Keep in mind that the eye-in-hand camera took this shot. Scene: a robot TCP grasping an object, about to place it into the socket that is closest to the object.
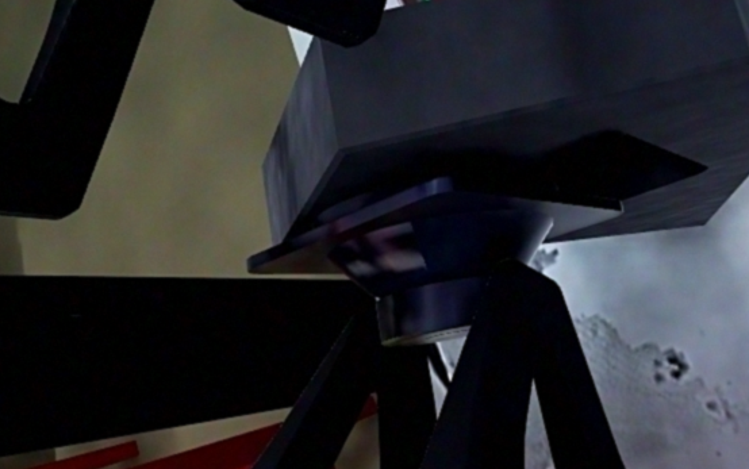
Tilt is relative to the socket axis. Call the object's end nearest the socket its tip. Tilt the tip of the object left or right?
Left

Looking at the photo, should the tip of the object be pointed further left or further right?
It should be pointed further left.

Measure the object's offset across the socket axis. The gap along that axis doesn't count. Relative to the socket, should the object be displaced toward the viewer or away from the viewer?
Away from the viewer

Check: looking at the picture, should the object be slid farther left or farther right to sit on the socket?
Farther right

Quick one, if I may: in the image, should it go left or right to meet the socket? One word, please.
right

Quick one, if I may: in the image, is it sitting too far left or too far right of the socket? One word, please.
left
